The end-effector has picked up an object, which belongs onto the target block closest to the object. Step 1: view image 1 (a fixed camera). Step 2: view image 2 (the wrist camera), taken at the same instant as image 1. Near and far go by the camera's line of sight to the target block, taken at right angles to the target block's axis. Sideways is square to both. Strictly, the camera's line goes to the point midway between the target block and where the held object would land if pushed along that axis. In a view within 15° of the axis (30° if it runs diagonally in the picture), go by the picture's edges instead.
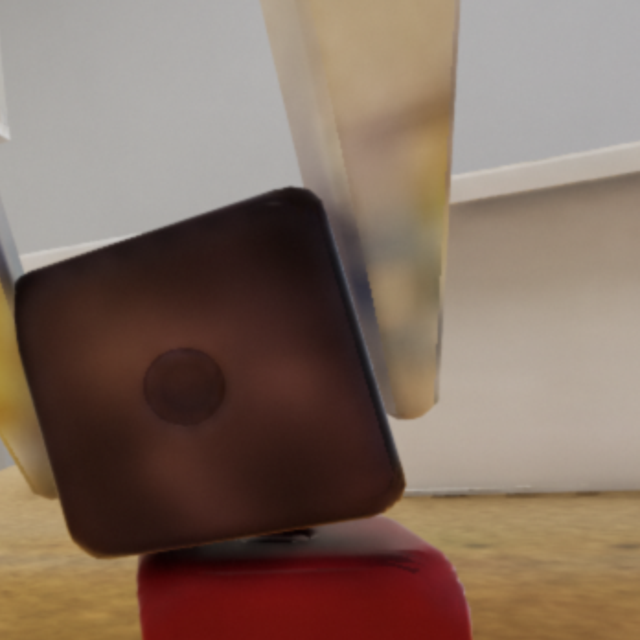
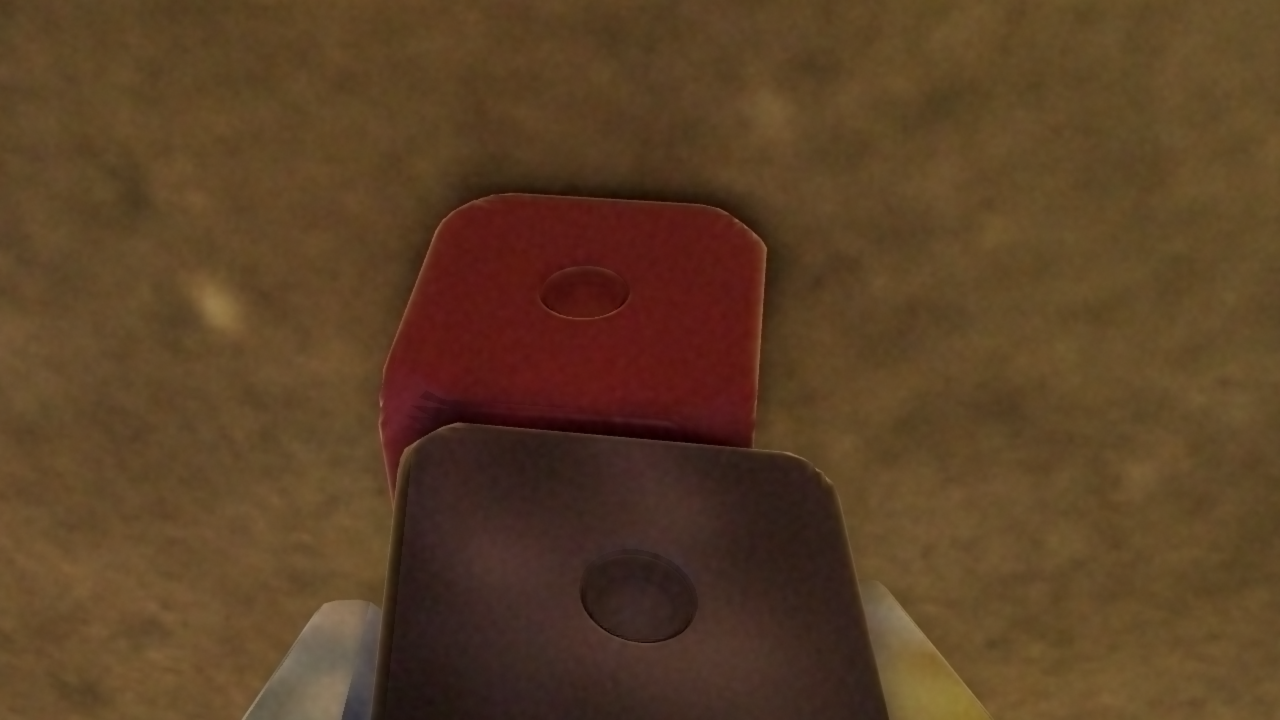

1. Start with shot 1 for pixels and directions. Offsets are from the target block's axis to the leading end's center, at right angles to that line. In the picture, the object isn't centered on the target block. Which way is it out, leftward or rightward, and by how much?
Leftward, 3.2 mm
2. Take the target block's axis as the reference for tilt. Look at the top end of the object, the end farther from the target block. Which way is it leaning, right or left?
Left
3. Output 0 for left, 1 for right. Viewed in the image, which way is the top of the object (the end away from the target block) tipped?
0
